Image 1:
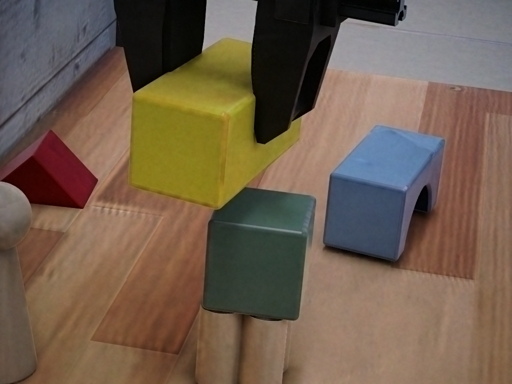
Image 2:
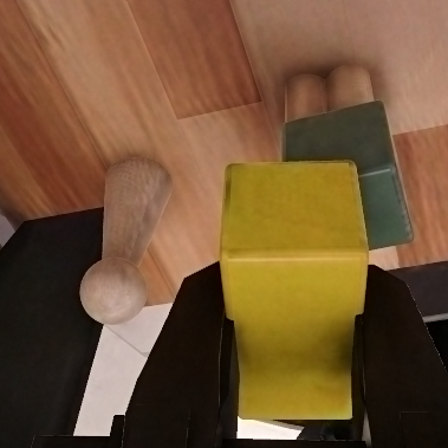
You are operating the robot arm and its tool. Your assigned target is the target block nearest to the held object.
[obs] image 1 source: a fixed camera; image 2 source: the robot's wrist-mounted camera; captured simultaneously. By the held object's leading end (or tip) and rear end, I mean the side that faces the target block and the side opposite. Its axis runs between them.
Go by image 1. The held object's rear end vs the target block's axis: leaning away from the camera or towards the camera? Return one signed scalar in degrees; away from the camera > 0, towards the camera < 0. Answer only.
-1.0
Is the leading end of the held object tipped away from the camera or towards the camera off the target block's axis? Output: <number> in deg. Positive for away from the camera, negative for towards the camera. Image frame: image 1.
1.0
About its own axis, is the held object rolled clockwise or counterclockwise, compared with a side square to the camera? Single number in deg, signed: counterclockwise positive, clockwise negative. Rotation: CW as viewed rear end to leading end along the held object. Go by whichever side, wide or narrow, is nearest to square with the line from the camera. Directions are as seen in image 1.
-23.2
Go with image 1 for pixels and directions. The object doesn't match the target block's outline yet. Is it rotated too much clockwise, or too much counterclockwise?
It's rotated too much clockwise.
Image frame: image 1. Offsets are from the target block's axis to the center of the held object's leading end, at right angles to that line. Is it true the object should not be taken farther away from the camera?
Yes
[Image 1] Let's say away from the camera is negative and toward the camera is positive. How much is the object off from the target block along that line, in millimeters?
-4.8 mm
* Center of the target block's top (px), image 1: [263, 207]
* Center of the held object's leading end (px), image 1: [217, 163]
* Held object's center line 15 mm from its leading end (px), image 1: [221, 116]
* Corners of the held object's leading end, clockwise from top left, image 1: [125, 188], [217, 121], [300, 141], [219, 213]
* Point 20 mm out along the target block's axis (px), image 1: [269, 144]
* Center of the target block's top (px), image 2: [350, 218]
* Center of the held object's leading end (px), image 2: [291, 251]
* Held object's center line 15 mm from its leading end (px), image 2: [292, 299]
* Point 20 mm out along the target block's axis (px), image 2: [356, 277]
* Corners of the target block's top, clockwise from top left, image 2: [279, 189], [397, 164], [416, 244], [308, 264]
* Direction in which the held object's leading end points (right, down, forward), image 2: [0.03, -0.66, 0.75]
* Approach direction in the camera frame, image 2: [0.05, -0.65, 0.76]
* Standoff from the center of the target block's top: 10.7 mm
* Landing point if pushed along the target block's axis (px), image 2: [290, 221]
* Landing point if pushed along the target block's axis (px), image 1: [215, 196]
